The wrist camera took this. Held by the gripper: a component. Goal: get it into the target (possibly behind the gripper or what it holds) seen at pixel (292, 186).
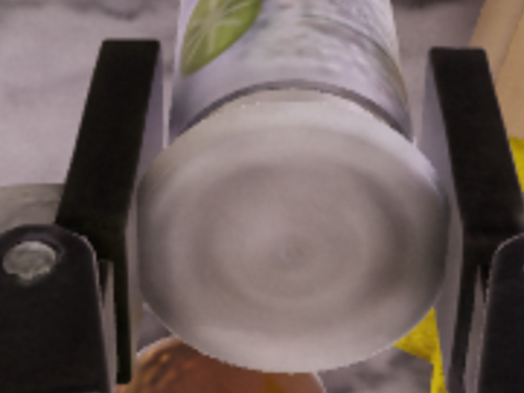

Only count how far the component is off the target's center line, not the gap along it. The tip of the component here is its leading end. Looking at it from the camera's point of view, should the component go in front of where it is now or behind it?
behind
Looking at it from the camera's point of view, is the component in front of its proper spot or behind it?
front
